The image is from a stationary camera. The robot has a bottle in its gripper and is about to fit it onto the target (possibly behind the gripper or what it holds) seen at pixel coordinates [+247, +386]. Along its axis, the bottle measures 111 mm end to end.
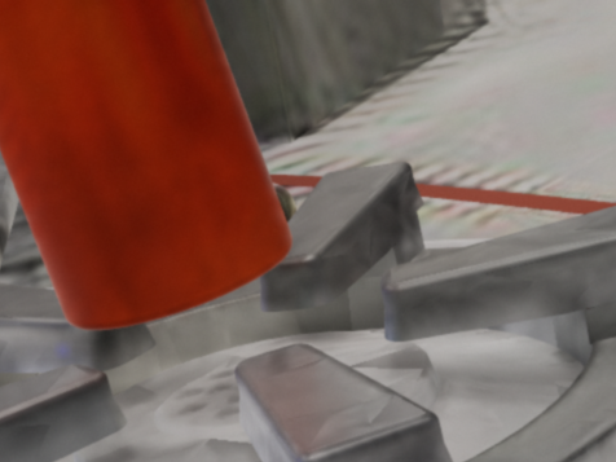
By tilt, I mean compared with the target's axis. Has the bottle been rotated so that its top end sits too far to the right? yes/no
no
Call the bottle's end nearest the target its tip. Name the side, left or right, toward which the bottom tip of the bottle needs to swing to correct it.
left
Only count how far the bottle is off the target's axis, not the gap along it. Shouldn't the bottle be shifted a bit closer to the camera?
Yes
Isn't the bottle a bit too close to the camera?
No
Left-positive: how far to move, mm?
-5.7 mm
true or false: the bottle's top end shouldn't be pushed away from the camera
true
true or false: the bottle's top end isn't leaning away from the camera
false
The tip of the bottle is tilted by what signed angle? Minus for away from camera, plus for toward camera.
+3°
